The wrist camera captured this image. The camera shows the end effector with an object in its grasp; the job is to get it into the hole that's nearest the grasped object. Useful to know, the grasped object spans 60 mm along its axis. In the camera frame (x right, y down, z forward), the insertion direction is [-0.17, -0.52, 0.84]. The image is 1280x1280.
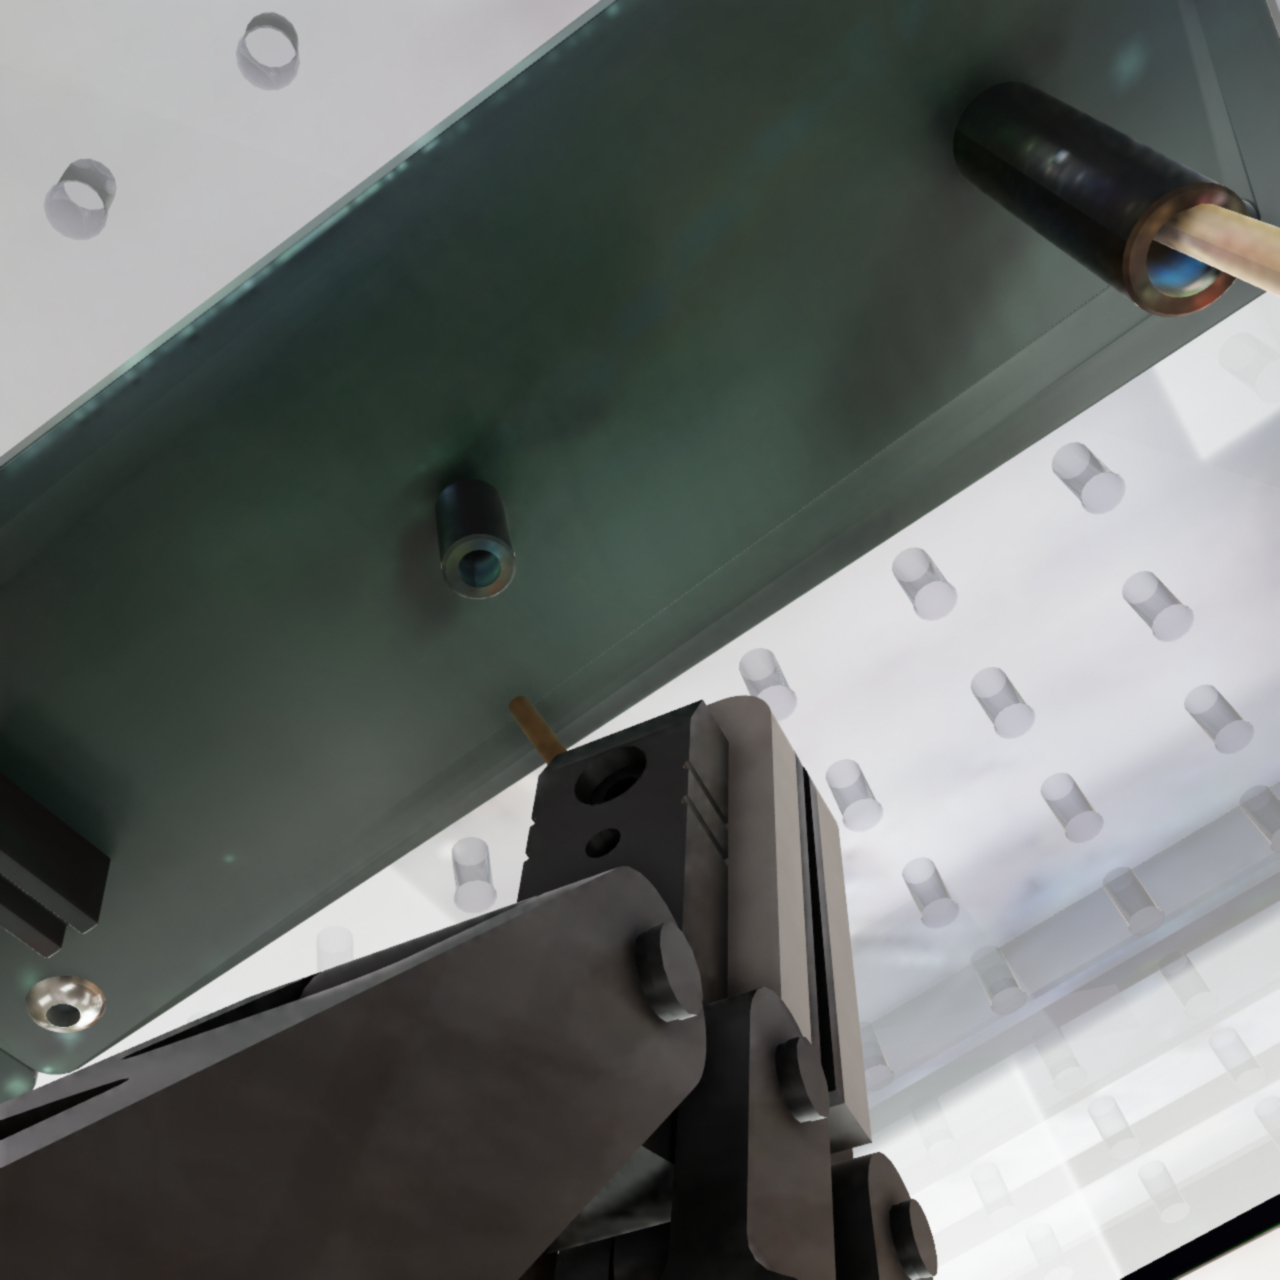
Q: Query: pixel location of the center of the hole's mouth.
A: [479, 568]
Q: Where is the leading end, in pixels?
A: [518, 705]
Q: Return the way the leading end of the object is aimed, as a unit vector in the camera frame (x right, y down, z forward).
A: [-0.36, -0.35, 0.86]
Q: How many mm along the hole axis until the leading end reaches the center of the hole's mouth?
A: 4.8 mm
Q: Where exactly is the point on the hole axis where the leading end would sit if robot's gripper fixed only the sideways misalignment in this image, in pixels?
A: [483, 590]
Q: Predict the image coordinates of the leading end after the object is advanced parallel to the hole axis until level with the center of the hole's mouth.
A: [514, 681]
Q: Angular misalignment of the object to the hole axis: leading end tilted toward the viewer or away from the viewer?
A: Away
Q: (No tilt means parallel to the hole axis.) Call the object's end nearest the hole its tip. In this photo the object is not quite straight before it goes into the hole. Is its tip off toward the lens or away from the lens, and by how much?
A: Away from the lens, 8°
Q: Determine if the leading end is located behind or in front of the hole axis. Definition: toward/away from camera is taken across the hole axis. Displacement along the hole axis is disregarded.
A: Behind
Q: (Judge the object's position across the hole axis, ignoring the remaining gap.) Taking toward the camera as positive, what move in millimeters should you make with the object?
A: 15.1 mm
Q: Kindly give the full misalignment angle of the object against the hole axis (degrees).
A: 15°
